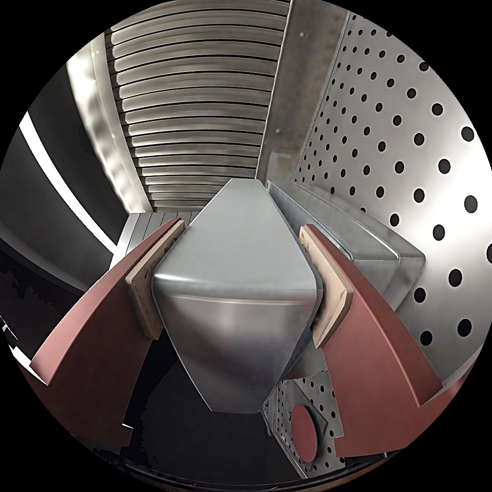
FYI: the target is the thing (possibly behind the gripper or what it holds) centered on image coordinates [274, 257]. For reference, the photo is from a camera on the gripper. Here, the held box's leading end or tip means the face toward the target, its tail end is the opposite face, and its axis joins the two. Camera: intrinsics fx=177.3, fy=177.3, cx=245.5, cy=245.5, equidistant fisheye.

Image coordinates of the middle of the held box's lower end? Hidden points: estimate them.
x=261, y=269

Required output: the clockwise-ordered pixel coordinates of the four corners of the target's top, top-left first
x=267, y=179, x=354, y=258, x=279, y=382, x=256, y=257

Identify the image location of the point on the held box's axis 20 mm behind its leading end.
x=242, y=268

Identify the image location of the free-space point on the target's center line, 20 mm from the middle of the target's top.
x=259, y=257

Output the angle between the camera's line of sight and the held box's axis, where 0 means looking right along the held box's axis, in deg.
84

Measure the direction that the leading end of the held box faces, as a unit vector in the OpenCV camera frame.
[1.00, 0.05, 0.02]

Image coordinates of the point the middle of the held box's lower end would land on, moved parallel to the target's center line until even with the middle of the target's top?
x=281, y=269

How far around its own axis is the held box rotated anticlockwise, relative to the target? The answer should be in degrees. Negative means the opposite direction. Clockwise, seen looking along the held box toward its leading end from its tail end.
+2

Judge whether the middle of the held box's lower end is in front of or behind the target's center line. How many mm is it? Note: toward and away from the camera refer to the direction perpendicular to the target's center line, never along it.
Unclear from this view: probably between 44 mm in front and 23 mm in front. I'd look again from closer, or from another side.

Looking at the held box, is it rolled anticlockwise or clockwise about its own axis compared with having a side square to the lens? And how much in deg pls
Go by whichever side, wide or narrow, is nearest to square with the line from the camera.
34 degrees clockwise

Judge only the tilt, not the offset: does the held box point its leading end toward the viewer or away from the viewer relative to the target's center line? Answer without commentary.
Toward

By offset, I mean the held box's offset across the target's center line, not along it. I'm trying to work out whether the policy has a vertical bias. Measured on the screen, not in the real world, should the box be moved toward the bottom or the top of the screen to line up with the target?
Top

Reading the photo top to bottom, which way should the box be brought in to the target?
Toward the top

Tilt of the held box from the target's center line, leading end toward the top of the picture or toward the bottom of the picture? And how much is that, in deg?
0 degrees
